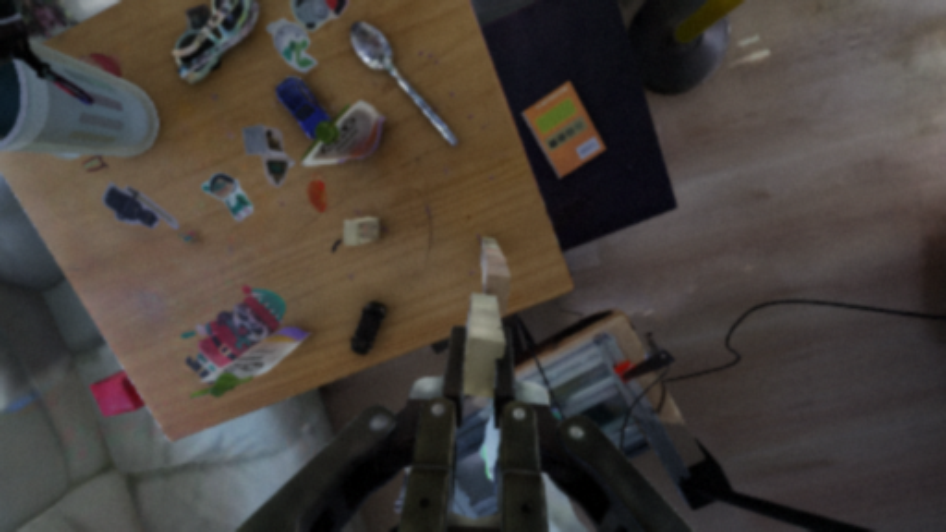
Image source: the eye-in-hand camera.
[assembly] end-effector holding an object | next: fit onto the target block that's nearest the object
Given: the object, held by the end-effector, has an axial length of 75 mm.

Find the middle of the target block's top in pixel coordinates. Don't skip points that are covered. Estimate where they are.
[496, 295]
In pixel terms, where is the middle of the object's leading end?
[480, 313]
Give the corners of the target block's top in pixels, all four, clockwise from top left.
[486, 274], [511, 276], [506, 316], [482, 313]
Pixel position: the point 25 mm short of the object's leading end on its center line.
[480, 327]
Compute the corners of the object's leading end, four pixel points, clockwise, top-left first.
[471, 291], [496, 295], [489, 334], [465, 330]
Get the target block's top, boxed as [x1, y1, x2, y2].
[482, 274, 511, 316]
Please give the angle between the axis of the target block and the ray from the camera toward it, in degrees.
16
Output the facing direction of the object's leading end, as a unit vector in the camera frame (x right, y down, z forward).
[0.02, -0.17, 0.99]
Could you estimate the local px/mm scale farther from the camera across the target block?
1.6
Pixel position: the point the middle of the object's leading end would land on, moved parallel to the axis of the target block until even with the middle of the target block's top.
[480, 311]
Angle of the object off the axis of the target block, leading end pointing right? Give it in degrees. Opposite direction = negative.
-1
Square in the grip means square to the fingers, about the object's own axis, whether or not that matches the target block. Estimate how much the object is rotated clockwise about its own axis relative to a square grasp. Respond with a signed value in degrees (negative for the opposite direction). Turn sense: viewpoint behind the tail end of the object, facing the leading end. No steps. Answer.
+7
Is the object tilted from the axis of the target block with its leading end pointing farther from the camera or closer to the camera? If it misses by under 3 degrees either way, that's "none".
none
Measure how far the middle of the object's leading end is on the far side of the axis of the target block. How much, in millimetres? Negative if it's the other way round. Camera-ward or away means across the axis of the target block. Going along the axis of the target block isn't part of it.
+9.8
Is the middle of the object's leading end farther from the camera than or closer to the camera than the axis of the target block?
farther
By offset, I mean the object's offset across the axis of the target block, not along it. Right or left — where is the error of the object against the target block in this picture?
Left
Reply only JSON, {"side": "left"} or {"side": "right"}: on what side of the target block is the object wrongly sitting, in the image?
{"side": "left"}
